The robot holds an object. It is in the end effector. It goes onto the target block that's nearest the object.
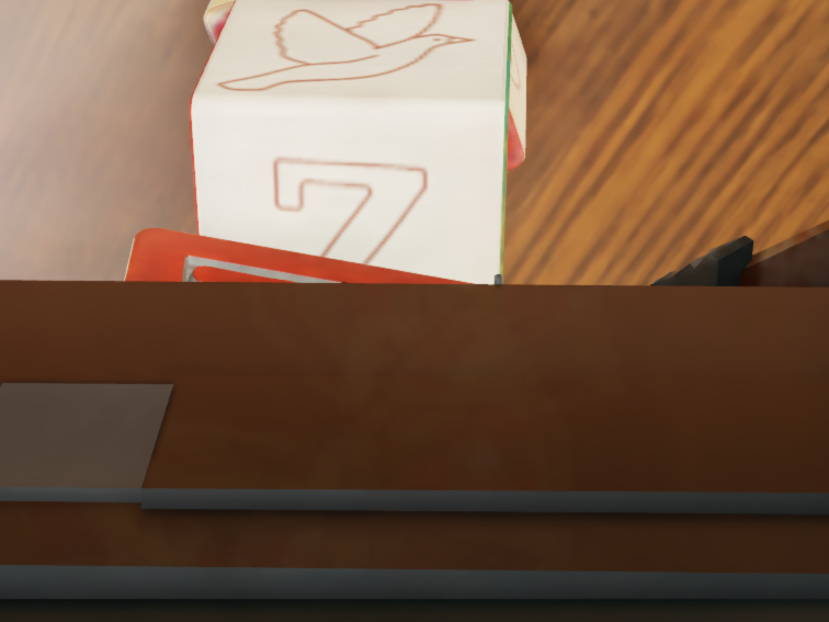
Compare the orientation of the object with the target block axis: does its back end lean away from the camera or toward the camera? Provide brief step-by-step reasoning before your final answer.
If it were straight, the object would be seen about 36° from end-on
It's seen about 31° from end-on
Its back end leans 36 - 31 = 5° toward the camera, so its leading end points away from the camera
Answer: toward
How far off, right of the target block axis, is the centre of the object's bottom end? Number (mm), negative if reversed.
-0.9
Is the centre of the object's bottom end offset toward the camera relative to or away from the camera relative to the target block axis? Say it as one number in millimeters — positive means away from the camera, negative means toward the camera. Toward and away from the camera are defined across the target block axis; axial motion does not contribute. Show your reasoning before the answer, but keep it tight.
Leading end at (297, 424), target block at (347, 241)
Gap along the axis ≈ 35.7 mm
Pushed straight on, it lands at (343, 213)
Its miss has a component of 25.8 px toward the camera
Scale that way ≈ 8.87 px/mm
Offset = 25.8 / 8.87 = 2.9 mm
Answer: -2.9
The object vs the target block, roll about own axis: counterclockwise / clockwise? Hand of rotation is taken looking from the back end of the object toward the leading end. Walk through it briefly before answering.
Across its leading end, its midline runs from (109, 391) to (484, 456)
Matched to the target block, that would run from (108, 426) to (489, 422)
So it's rolled about 12° clockwise
Answer: clockwise
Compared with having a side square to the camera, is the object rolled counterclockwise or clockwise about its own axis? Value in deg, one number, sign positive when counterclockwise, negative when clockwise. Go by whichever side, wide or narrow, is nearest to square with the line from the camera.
-10
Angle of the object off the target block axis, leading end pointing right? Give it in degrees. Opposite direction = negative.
-6
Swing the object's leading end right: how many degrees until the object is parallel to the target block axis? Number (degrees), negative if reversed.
+6
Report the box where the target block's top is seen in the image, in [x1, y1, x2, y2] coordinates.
[185, 101, 510, 373]
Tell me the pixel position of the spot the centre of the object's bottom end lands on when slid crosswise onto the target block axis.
(301, 455)
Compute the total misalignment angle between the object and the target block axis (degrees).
8
